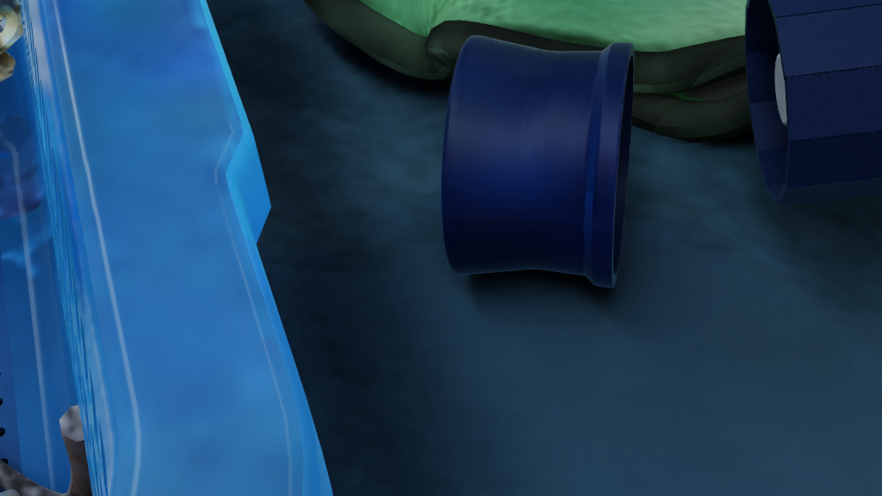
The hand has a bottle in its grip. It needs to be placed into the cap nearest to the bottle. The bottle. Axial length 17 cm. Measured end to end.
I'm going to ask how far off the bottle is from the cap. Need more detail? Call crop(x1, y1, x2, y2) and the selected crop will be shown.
crop(452, 0, 882, 430)
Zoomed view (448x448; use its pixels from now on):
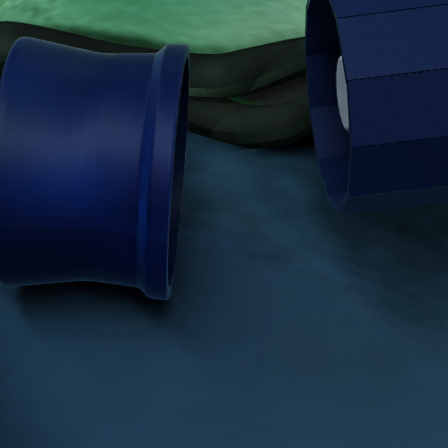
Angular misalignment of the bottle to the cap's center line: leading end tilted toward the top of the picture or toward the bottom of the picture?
down
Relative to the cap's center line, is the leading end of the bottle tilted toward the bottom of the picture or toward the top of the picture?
down
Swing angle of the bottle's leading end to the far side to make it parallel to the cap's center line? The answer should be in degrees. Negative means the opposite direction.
6
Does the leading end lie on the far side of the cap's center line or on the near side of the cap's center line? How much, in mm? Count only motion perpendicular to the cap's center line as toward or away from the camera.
Can't tell exactly from this view: probably between 19.0 mm to the near side and 5.0 mm to the near side. I'd look again from closer, or from another side.
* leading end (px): (325, 96)
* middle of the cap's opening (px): (178, 173)
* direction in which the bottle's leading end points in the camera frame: [-0.99, 0.11, 0.11]
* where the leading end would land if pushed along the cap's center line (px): (182, 88)
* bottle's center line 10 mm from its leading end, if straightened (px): (385, 99)
